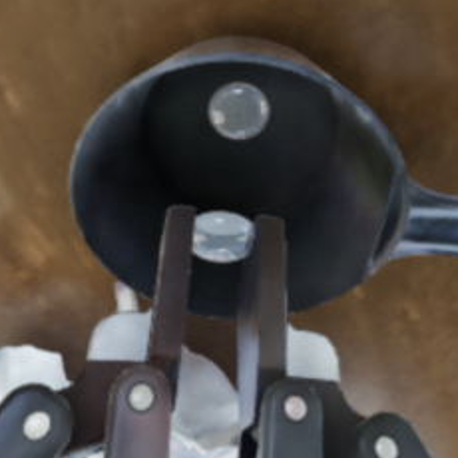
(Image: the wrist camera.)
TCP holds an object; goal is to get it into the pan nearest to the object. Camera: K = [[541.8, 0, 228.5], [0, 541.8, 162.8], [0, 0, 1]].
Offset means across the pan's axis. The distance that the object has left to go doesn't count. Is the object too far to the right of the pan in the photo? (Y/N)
N
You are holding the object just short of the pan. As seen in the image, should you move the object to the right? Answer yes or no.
Yes
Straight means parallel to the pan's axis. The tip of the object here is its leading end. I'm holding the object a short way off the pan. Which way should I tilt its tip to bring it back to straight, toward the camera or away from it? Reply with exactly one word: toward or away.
away
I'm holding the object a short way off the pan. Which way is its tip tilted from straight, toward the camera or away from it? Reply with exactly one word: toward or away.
toward
